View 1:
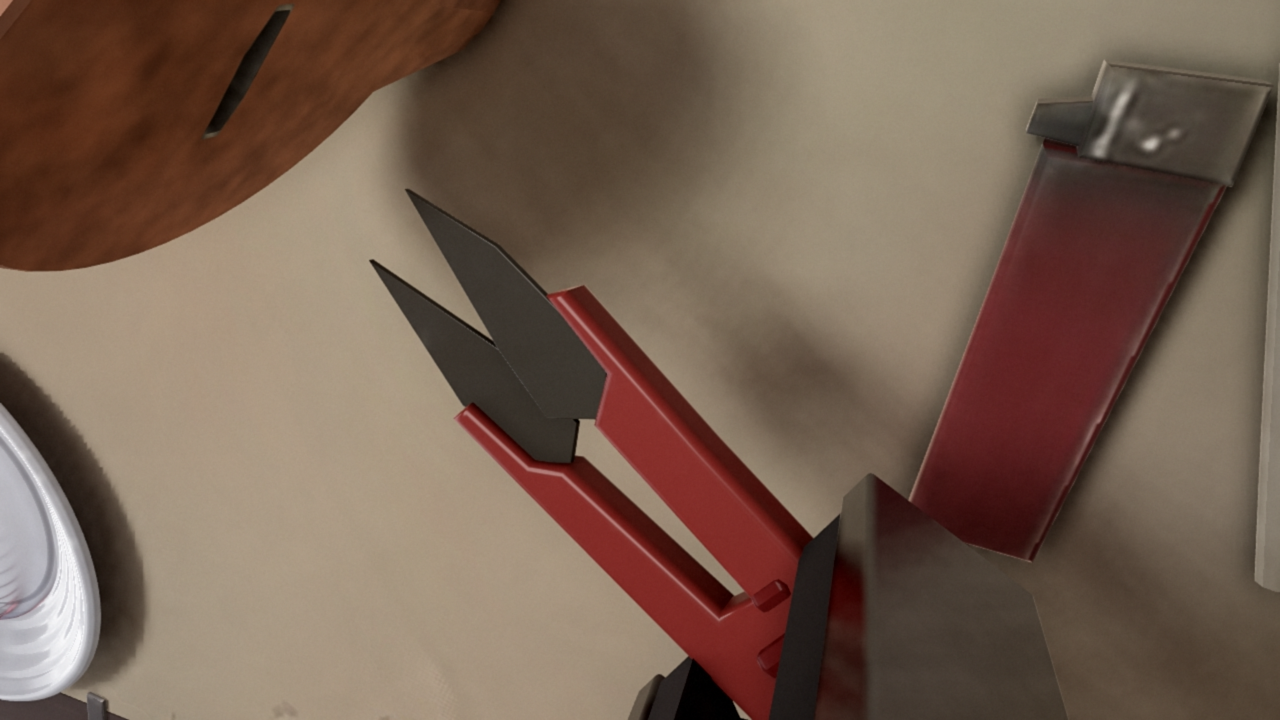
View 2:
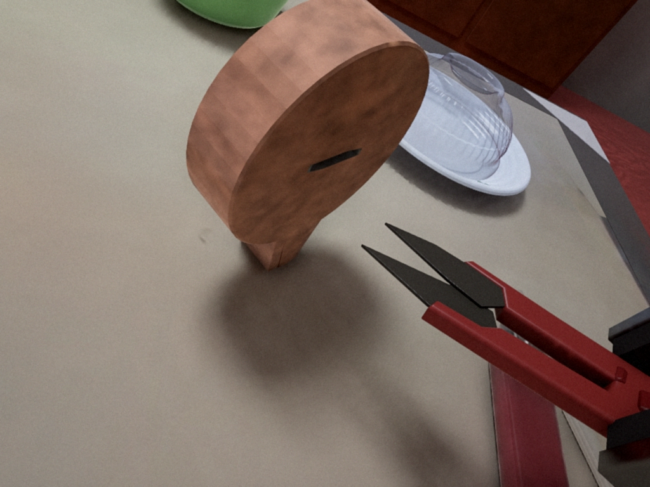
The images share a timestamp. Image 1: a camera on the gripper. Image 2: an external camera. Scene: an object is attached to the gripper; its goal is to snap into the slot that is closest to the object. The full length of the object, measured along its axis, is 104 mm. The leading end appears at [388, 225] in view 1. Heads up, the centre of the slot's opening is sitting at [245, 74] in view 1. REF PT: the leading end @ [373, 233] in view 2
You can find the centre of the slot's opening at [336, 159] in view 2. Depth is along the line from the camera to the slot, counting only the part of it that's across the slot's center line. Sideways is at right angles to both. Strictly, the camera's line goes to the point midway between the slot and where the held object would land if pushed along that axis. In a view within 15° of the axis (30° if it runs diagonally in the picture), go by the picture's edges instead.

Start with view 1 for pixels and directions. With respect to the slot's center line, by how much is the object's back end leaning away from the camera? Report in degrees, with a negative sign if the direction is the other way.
-14
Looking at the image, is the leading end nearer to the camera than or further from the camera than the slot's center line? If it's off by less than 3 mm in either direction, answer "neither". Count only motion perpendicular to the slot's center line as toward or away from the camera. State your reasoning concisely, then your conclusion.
View 1: leading end at [388, 225], slot at [245, 74]
View 2: leading end at [373, 233], slot at [336, 159]
Let g be the gap along the axis, d the offset away from view 1's camera, and s the offset to the right in view 1
s ≈ 0.2 mm
In view 1 it looks 22.7 mm out along the axis: 0.91 g + 0.41 d = 22.7
In view 2 it looks -6.3 mm across the axis (right is positive): -1.0 d + 0.02 s = -6.3
Solving: g = 22.1 mm, d = 6.3 mm
So: further
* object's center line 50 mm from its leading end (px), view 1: [666, 520]
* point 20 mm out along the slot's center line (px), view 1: [366, 203]
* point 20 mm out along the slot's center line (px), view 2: [385, 211]
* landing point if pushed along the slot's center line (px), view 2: [320, 176]
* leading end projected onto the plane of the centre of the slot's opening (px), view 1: [262, 91]
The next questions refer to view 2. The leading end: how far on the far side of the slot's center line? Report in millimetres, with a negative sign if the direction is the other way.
0.5
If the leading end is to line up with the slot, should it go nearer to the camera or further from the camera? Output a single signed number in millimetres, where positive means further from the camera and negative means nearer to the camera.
-0.5
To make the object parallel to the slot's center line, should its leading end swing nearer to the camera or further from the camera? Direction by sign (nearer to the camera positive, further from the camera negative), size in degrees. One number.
1
